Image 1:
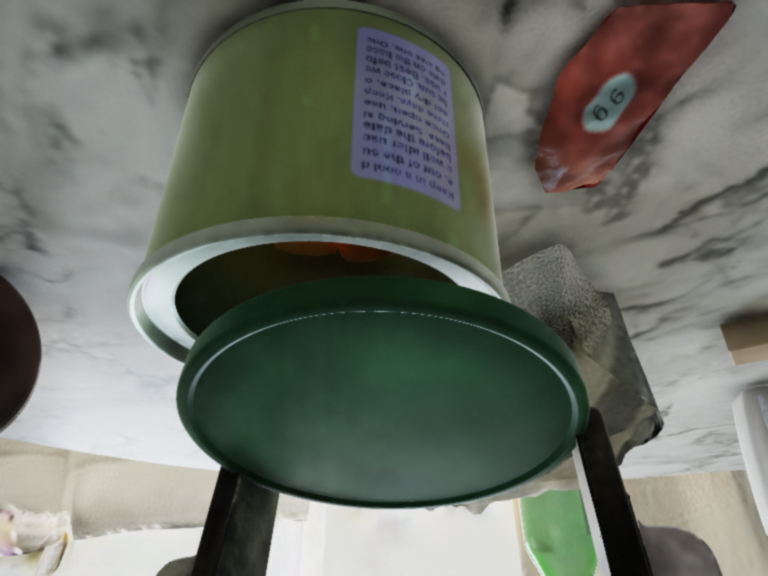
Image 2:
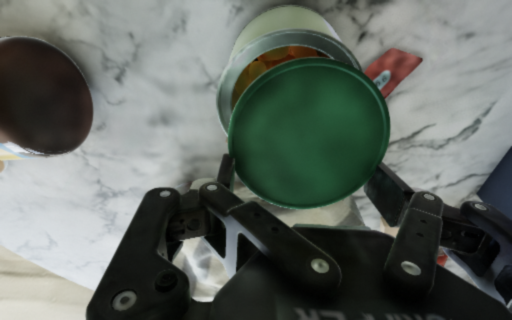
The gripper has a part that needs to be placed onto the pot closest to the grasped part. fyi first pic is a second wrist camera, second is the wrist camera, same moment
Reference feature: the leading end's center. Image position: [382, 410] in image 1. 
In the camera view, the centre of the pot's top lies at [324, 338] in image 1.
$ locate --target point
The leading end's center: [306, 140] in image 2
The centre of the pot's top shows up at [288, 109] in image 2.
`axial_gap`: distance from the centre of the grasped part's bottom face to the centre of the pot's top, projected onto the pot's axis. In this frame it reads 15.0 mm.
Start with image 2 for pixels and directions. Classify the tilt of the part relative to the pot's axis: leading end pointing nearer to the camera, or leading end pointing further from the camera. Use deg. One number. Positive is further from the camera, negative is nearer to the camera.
13
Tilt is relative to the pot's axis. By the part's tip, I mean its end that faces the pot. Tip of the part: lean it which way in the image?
Right
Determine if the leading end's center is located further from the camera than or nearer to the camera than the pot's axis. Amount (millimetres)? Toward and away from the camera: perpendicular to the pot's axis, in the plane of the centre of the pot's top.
Further, 13.3 mm
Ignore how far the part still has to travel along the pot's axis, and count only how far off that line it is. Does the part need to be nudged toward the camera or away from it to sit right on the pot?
Toward it
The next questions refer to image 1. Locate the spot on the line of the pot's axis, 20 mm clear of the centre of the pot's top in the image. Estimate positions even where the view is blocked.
[319, 423]
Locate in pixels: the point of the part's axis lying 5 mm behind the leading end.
[382, 429]
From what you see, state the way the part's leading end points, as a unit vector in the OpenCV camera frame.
[0.02, -0.72, 0.69]
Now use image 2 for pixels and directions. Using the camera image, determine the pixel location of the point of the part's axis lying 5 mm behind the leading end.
[308, 143]
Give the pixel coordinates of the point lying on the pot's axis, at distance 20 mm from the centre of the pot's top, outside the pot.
[290, 128]
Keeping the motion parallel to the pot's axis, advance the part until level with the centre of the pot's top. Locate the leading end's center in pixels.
[304, 125]
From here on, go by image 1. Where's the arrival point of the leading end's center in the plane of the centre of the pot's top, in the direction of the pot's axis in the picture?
[382, 349]
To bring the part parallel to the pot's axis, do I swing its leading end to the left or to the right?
Left
